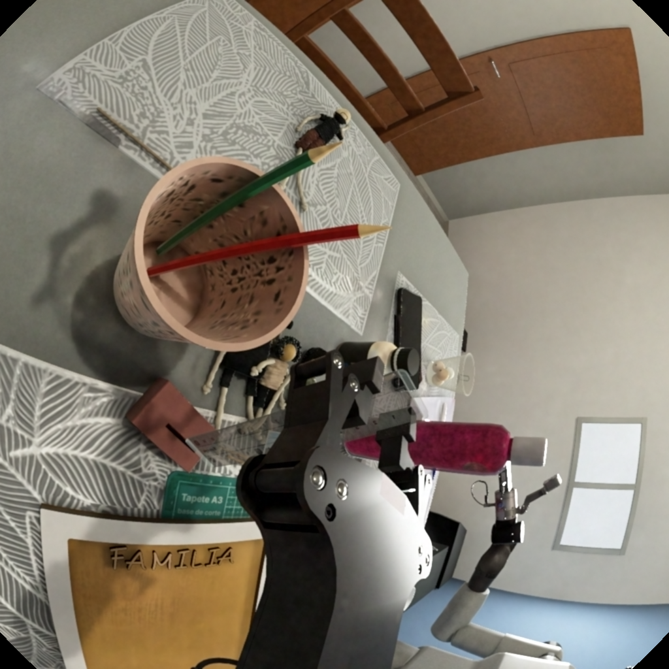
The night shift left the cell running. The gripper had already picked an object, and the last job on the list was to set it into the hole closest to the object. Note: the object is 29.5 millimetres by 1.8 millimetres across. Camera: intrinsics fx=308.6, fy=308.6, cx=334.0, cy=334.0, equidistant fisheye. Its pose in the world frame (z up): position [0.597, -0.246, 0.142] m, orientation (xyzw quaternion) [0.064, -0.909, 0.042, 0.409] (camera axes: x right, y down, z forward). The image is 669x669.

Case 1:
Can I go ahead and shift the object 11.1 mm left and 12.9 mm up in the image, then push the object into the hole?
Not yet. Tilt the object's tail end 12 deg left and 21 deg down in the image, pivoting on its leading end. Roll it 8 deg counterclockwise, as seen from its tail end. Then make that move, and guide it straight in.
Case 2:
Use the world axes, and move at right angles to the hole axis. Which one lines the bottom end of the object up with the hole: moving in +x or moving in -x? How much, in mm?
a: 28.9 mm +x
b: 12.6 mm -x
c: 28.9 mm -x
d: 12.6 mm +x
d
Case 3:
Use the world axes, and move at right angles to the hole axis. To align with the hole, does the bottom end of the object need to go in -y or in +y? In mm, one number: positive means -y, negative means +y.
11.4
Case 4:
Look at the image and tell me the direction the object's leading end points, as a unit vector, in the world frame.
[0.17, 0.38, -0.91]
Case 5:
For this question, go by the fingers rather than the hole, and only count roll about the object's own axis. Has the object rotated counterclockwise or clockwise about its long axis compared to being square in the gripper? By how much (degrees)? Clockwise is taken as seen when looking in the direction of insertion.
Clockwise, 8 deg
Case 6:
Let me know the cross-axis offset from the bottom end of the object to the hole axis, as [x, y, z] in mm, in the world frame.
[12.6, -11.4, 0.0]
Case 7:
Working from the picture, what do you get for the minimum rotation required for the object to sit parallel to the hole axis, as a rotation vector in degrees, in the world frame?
[-22, 10, 0]
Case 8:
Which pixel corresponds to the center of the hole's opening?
(181, 438)
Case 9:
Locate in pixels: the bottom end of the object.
(198, 453)
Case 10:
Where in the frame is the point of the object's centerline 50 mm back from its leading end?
(239, 444)
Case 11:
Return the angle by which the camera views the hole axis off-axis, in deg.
25 deg
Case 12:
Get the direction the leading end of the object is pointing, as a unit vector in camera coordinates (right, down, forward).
[-0.82, 0.37, 0.43]
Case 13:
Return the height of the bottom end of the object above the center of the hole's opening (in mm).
2.7 mm
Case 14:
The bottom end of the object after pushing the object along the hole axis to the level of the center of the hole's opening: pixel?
(196, 452)
